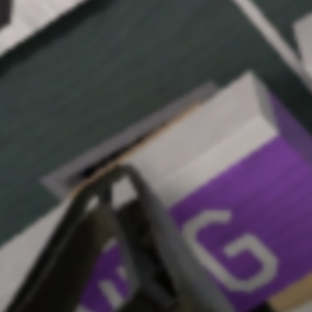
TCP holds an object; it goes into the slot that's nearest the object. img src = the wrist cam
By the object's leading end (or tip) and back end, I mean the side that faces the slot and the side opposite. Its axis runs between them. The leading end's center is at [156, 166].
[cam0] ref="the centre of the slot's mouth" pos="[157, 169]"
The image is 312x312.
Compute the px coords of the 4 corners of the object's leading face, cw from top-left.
[72, 188], [199, 97], [245, 144], [117, 231]
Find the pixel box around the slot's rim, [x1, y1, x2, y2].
[61, 100, 257, 231]
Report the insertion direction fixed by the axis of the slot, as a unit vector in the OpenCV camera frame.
[0.06, -0.49, 0.87]
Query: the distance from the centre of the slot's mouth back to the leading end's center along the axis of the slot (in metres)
0.003 m
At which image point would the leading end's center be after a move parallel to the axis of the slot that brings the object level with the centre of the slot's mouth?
[156, 158]
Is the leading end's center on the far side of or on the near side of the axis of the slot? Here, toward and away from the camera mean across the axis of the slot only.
Near side
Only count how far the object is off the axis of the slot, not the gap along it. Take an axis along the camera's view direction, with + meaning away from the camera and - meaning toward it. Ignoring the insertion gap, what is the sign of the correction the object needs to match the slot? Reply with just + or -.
+
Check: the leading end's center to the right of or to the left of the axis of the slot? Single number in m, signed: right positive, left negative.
0.000
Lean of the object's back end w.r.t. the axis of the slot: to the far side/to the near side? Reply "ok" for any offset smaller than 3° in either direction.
Near side
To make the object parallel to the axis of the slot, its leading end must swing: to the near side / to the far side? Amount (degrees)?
Near side, 7°
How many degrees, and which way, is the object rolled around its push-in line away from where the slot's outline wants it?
3° counterclockwise.
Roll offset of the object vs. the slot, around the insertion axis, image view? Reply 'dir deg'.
ccw 3
